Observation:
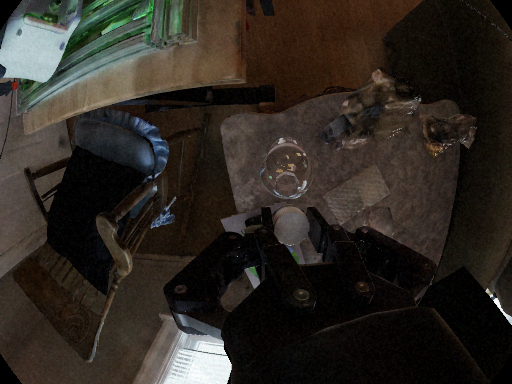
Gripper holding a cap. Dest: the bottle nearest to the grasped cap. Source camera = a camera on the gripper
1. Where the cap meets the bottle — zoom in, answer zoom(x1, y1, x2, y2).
zoom(220, 140, 330, 250)
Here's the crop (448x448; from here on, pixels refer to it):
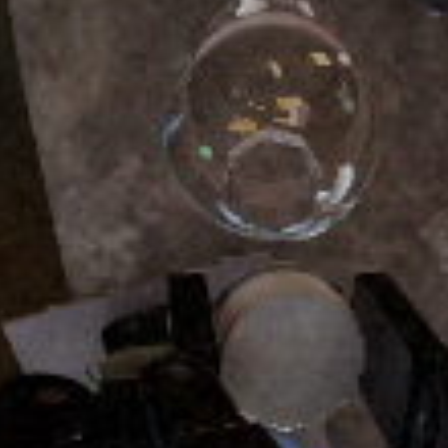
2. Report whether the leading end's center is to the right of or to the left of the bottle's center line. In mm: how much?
Right, 1.9 mm
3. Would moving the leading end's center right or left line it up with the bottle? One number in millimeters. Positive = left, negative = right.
+1.9
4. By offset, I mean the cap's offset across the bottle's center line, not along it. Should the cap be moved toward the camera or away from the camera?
toward the camera
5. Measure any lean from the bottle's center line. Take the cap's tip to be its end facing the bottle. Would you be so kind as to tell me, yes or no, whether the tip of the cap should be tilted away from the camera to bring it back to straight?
No
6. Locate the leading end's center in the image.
(279, 335)
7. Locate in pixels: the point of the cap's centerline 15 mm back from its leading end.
(293, 361)
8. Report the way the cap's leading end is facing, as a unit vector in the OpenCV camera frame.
[-0.02, -0.19, 0.98]
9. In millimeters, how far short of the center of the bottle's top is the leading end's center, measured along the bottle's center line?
Can't tell exactly from this far: about 39 to 61 mm. A closer look would settle it.
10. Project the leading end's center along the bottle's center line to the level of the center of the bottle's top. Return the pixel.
(279, 243)
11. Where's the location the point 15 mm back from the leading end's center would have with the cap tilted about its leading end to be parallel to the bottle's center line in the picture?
(279, 373)
